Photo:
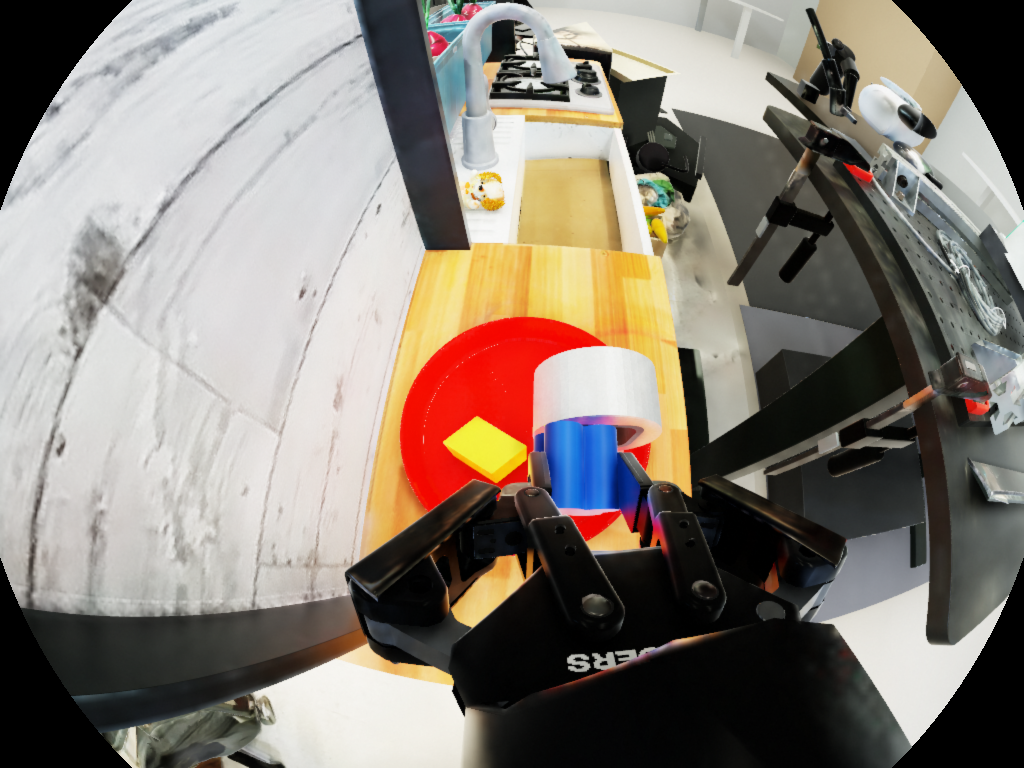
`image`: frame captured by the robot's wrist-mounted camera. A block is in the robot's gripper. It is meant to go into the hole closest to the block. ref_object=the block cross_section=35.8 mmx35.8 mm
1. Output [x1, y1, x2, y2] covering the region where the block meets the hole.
[460, 310, 710, 560]
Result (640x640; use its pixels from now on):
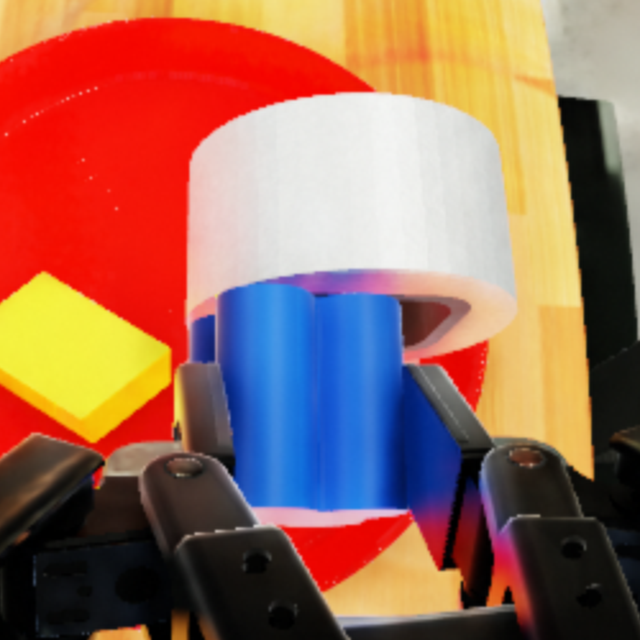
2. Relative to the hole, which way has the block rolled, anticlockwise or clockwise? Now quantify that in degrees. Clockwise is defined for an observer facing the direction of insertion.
13° clockwise
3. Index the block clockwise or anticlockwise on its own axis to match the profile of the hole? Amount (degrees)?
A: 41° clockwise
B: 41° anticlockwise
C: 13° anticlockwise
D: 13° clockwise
C
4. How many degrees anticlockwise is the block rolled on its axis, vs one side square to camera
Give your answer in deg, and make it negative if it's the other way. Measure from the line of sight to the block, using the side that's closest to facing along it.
-22
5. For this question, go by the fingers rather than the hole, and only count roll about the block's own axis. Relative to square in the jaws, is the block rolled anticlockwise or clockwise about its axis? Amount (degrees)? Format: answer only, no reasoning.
13° clockwise
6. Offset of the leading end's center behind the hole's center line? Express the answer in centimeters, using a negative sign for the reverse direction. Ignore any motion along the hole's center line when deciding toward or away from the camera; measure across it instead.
-2.5
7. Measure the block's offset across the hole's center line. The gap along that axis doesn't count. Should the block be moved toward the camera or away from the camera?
away from the camera
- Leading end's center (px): (292, 316)
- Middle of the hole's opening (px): (352, 327)
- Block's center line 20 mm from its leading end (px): (293, 418)
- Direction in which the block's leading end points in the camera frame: [0.04, -0.91, 0.42]
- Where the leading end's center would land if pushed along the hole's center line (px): (291, 293)
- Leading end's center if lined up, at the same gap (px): (353, 348)
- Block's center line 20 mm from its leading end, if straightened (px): (293, 418)
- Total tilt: 0°
